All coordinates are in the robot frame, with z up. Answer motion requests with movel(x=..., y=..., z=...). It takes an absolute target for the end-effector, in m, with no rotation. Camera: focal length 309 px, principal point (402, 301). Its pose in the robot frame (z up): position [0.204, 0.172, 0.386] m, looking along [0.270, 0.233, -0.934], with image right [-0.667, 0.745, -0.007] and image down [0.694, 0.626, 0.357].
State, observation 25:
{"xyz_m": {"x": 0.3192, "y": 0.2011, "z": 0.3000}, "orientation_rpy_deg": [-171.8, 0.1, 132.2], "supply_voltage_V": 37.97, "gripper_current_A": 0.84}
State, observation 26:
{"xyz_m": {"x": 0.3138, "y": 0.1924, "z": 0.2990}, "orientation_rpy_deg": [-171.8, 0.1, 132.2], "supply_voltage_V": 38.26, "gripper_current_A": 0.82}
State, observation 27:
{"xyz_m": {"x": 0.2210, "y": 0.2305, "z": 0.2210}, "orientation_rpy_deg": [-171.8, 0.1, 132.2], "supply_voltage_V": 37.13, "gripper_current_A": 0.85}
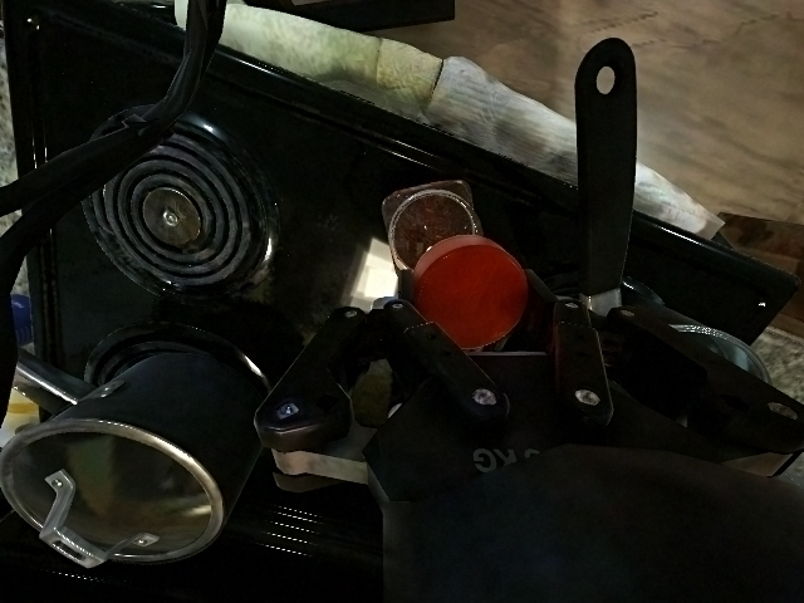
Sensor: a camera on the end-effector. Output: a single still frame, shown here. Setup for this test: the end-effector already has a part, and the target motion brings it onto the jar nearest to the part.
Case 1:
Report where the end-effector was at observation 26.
{"x": 0.3138, "y": 0.1924, "z": 0.2990}

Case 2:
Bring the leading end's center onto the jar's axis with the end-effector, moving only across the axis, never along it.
movel(x=0.2140, y=0.2057, z=0.2210)

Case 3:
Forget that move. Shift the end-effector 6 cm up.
movel(x=0.2210, y=0.2305, z=0.2810)
